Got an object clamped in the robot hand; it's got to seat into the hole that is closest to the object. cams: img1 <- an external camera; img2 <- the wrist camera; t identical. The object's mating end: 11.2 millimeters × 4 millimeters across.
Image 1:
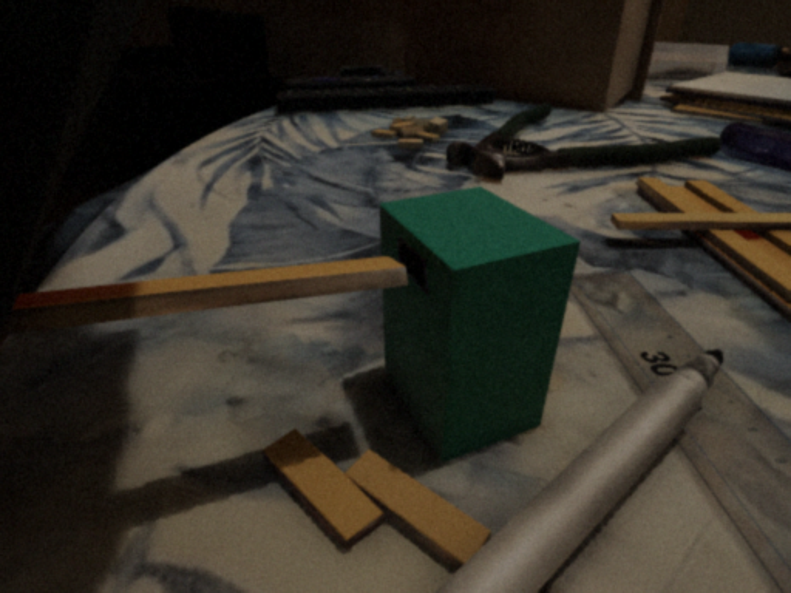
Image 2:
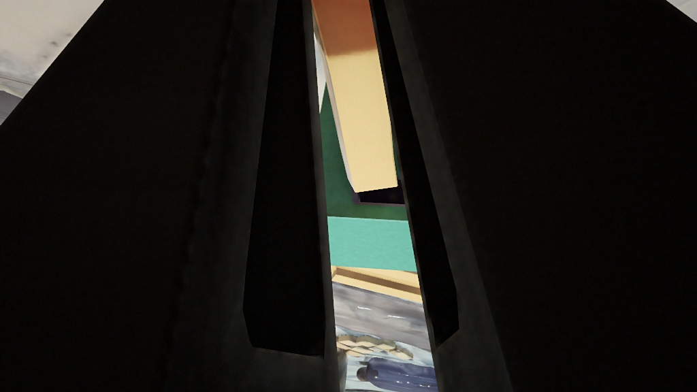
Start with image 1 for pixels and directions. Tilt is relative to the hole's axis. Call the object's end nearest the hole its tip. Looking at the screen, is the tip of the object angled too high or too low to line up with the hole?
Too low
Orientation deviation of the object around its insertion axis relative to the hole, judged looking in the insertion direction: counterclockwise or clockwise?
counterclockwise
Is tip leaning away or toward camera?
away
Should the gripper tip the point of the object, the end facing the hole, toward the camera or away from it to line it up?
Toward the camera
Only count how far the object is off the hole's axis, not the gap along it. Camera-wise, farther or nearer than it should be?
Nearer
